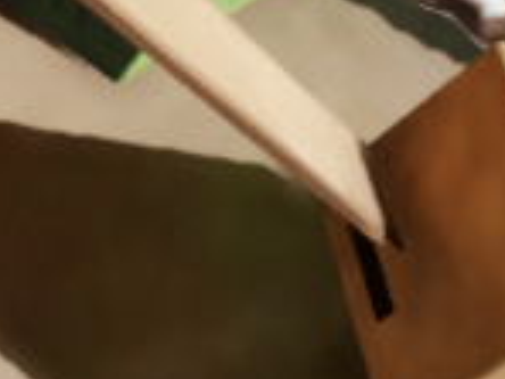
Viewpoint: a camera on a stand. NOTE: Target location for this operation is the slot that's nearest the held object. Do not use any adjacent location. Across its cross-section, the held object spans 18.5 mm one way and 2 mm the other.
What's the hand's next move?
Tilt the held object's rear end 13° down in the image and 15° away from the camera, pivoting on its leading end. Shift the held object 8.1 mm down in the image and 3.7 mm away from the camera. Then slide it straight in.
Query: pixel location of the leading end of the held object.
[380, 199]
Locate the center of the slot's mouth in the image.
[366, 254]
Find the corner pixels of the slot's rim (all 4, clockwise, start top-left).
[340, 201], [357, 188], [395, 311], [377, 323]
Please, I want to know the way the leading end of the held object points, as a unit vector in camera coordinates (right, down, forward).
[0.51, 0.54, 0.67]
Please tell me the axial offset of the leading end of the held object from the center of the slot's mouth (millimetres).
3.4 mm
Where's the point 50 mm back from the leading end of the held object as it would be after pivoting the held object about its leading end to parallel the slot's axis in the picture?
[108, 123]
